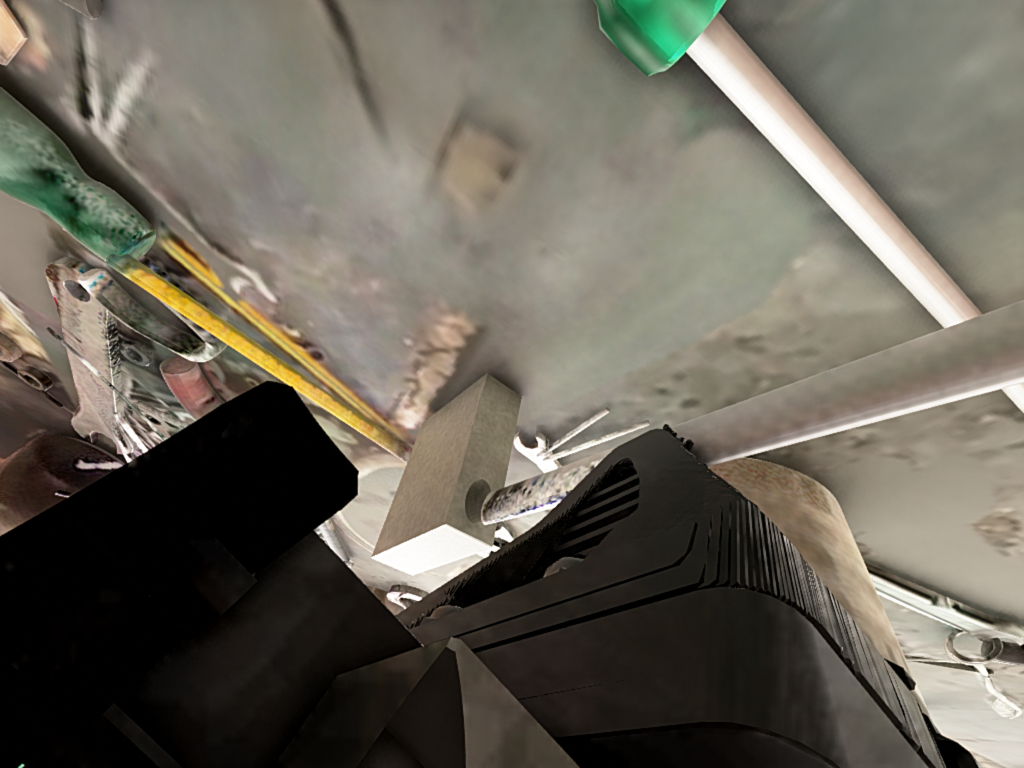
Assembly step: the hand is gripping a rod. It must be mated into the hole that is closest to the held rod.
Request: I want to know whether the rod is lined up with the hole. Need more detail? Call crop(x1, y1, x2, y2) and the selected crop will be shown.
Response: crop(430, 420, 600, 590)
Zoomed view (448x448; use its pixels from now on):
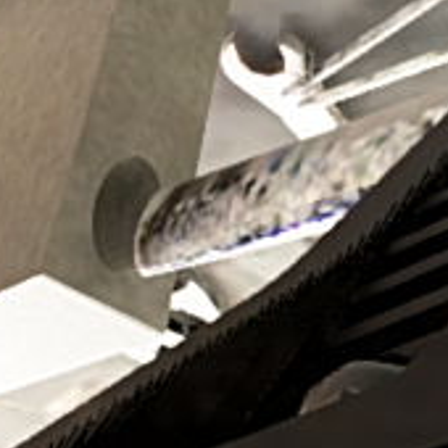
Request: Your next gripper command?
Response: Swing the rod's rear end 3 deg up in the image and 6 deg farther from the camera, pivoting on its leading end. Shift the rod 4.0 mm up in the image and 1.9 mm closer to the camera. Then slide it straight in.
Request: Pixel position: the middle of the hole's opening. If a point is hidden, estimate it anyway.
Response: (128, 212)
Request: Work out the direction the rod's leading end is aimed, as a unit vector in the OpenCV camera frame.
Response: [-0.58, 0.38, 0.72]
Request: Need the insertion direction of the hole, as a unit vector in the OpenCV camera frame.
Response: [-0.63, 0.45, 0.63]
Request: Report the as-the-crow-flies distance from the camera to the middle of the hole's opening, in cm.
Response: 16.8 cm
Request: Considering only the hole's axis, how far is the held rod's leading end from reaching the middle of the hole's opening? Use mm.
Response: 1.4 mm
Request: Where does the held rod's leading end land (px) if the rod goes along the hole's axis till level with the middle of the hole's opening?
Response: (148, 235)
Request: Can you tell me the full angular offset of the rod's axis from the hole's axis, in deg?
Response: 7
